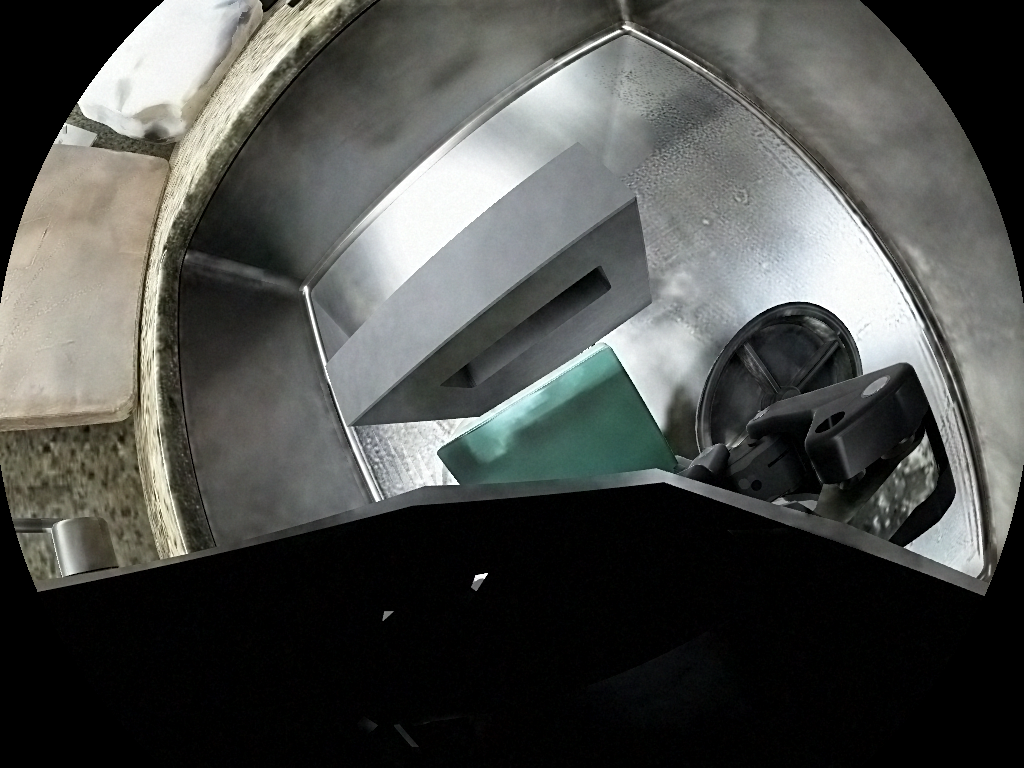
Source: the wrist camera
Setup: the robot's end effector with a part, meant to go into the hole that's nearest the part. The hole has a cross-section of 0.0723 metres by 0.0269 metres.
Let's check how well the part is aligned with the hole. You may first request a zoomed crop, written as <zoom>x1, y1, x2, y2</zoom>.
<zoom>340, 180, 680, 520</zoom>
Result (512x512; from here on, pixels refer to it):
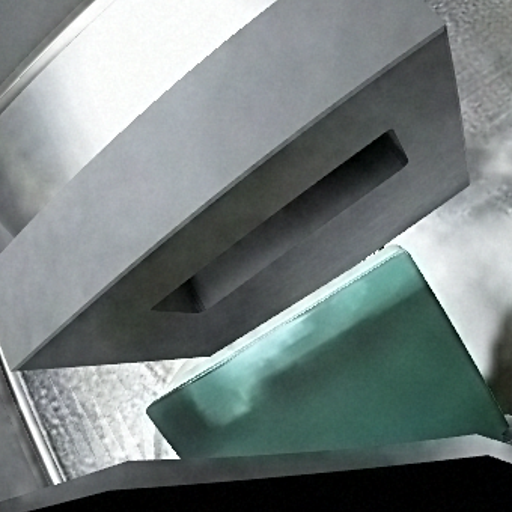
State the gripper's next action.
Swing the part's rear end 3° to the left and 20° nearer to the camera, pivoting on its leading end. Roll it 4° anticlockwise, as seen from its rear end. Move the part 13.6 mm to the right. Then slide it straight in.
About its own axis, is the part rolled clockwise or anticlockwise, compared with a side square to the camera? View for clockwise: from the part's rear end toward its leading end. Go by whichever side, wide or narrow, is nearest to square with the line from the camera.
Anticlockwise
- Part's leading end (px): (271, 322)
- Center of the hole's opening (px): (283, 233)
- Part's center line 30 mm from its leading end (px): (338, 420)
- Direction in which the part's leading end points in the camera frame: [-0.56, -0.82, -0.08]
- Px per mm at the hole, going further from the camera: 1.4
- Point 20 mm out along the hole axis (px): (324, 300)
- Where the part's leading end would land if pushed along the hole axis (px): (236, 261)
